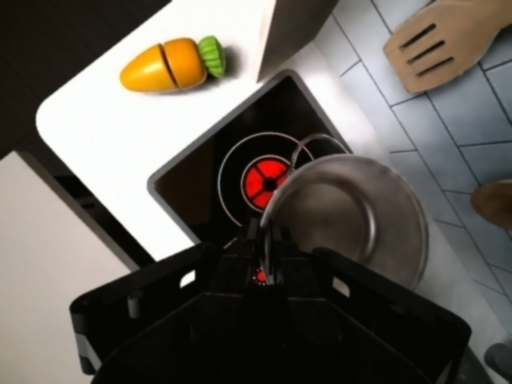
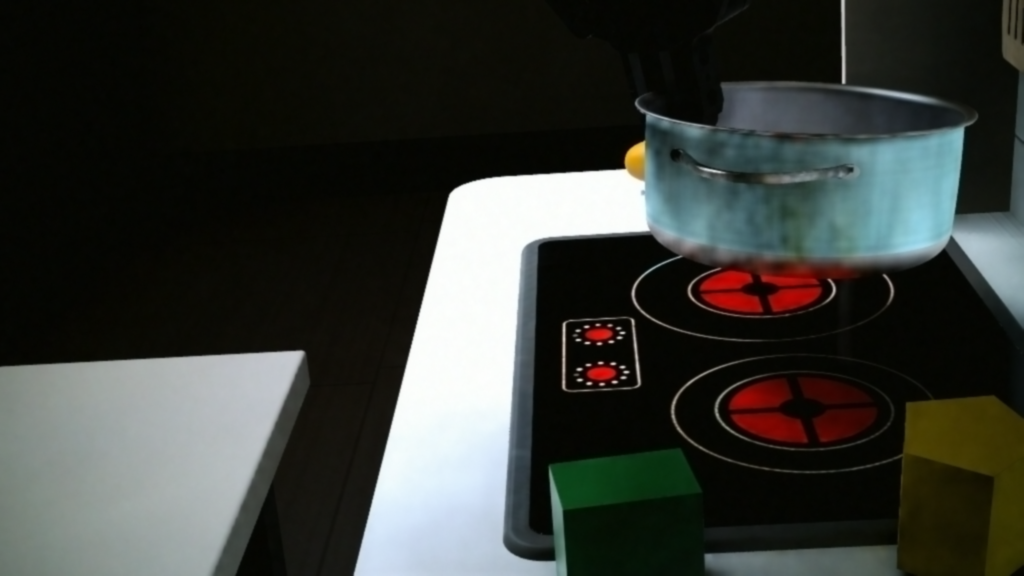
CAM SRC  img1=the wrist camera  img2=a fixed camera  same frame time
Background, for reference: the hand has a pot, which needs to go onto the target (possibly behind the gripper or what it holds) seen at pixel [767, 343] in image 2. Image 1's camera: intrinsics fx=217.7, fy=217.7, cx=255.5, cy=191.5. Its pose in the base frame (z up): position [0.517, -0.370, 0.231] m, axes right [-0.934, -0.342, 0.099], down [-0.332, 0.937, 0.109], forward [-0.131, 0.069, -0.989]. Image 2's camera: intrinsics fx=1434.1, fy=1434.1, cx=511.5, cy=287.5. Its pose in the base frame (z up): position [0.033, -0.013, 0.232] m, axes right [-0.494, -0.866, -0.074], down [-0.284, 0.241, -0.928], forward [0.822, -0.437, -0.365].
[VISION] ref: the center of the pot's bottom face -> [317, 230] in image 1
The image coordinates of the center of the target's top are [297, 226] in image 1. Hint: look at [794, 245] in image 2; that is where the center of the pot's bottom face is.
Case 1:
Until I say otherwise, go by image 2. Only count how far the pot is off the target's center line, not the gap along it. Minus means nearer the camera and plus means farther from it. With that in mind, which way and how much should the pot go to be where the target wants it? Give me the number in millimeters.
-2 mm
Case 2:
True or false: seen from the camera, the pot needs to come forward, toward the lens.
True
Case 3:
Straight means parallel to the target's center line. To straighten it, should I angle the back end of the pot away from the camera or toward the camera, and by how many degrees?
Toward the camera, 5.8 degrees
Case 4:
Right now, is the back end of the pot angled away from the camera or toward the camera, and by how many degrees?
Away from the camera, 5.8 degrees
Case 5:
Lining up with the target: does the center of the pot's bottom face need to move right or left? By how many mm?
Left, 10 mm
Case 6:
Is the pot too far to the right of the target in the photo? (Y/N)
Y
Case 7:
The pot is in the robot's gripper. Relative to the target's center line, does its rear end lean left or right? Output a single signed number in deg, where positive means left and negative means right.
-3.6
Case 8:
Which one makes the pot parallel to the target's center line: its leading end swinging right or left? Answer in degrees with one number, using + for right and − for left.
3.6
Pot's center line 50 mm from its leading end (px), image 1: [345, 242]
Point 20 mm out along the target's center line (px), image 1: [303, 232]
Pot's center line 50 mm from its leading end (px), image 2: [802, 113]
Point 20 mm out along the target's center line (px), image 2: [767, 294]
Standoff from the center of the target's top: 39 mm
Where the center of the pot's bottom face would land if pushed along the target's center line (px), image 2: [794, 340]
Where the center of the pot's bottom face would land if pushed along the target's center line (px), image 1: [304, 220]
